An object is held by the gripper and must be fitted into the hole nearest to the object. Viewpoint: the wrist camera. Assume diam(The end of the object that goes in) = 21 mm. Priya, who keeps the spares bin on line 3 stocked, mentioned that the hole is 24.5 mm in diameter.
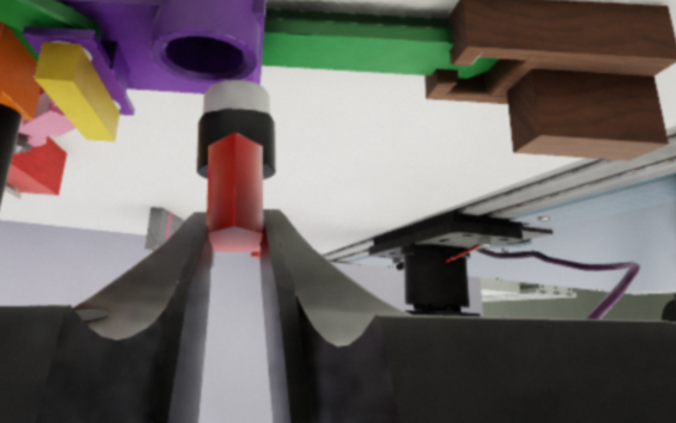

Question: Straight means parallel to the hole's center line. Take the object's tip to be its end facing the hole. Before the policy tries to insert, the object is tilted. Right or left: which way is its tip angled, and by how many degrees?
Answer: Left, 4 degrees

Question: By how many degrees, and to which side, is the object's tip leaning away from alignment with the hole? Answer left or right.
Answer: 4 degrees, left

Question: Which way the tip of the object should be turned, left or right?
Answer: It should be turned to the right.

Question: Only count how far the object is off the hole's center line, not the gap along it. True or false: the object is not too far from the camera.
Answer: False

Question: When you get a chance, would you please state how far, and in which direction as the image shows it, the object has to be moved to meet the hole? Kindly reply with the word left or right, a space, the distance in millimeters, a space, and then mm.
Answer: left 11.3 mm

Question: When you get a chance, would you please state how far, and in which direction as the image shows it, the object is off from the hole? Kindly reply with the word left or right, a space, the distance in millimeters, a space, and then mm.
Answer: right 11.3 mm
